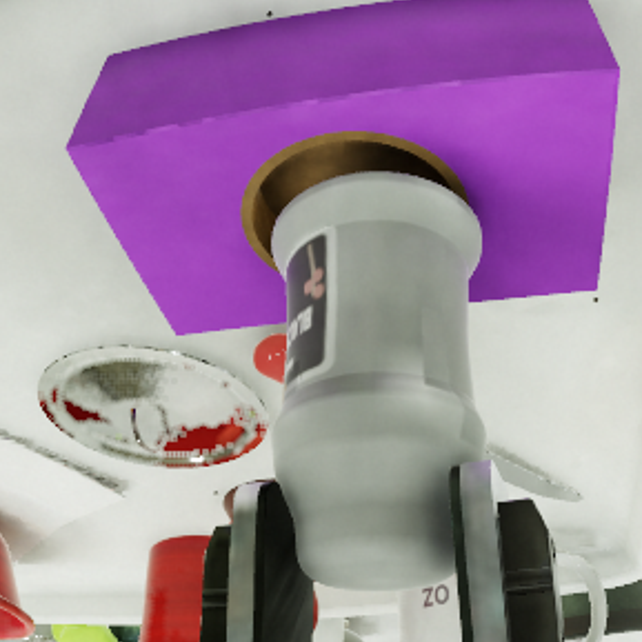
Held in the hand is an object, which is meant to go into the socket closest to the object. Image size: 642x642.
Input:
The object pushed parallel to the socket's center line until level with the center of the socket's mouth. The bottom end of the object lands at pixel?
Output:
[376, 219]

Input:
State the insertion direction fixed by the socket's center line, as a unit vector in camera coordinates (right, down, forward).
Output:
[-0.04, -0.83, 0.56]

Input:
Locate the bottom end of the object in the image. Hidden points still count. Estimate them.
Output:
[376, 240]

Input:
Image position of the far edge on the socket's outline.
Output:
[356, 287]

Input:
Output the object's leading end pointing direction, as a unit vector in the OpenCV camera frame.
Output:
[-0.03, -0.88, 0.48]

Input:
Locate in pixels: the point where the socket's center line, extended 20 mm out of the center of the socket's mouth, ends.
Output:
[354, 291]

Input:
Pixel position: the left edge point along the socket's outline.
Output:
[252, 222]

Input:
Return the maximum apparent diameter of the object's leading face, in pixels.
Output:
209

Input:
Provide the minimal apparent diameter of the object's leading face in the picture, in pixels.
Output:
130

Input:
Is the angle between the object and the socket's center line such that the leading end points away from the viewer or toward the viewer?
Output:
toward

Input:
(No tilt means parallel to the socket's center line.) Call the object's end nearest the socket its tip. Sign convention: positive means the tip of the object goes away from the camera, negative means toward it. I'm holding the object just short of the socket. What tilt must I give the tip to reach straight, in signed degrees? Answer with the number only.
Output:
5.1

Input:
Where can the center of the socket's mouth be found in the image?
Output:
[354, 221]

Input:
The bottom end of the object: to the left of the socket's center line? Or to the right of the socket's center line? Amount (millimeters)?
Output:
5 mm right

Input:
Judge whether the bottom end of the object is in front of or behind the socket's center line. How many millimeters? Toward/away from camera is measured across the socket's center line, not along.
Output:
1 mm in front

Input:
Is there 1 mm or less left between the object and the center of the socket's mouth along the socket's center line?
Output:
no

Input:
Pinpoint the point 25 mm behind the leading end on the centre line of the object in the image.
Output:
[377, 342]
